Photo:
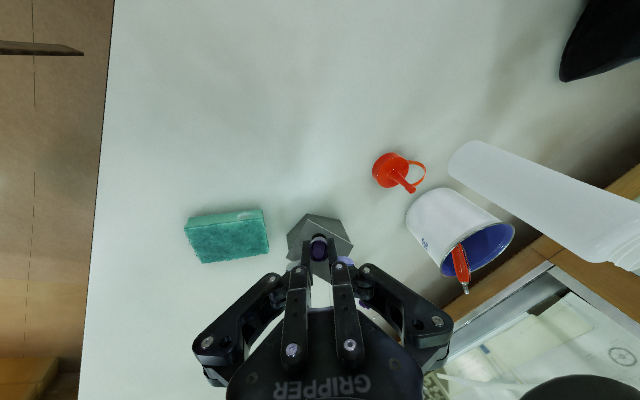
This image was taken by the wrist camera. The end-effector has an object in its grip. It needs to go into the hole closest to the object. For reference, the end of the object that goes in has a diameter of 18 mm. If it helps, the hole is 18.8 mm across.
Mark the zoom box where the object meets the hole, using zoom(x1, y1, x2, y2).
zoom(280, 200, 380, 300)
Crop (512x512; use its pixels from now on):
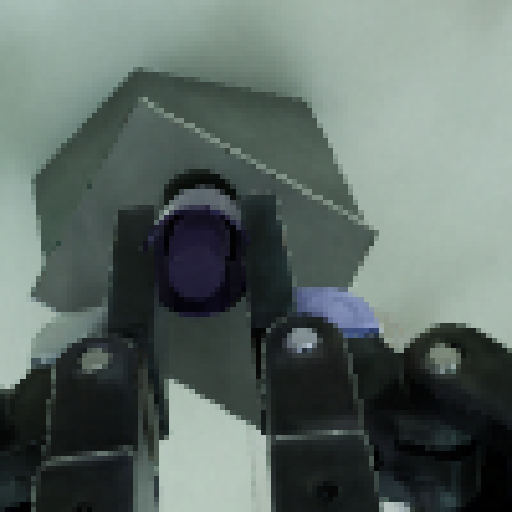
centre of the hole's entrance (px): (198, 212)
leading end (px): (202, 227)
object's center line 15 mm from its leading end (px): (199, 249)
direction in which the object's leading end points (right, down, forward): [0.04, -0.03, 1.00]
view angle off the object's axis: 15°
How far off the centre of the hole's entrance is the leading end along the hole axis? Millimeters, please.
Unclear from nearly end-on: probably 23 to 47 mm. A side view would settle it.
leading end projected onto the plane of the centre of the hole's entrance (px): (207, 208)
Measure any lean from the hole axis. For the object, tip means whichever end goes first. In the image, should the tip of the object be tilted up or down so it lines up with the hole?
down
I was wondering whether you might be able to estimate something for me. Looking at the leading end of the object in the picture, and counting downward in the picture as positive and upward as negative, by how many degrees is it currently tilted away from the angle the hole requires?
-7°
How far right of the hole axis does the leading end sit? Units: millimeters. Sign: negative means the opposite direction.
2.0
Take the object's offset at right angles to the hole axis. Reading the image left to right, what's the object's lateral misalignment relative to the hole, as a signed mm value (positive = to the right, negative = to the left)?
+2.0 mm
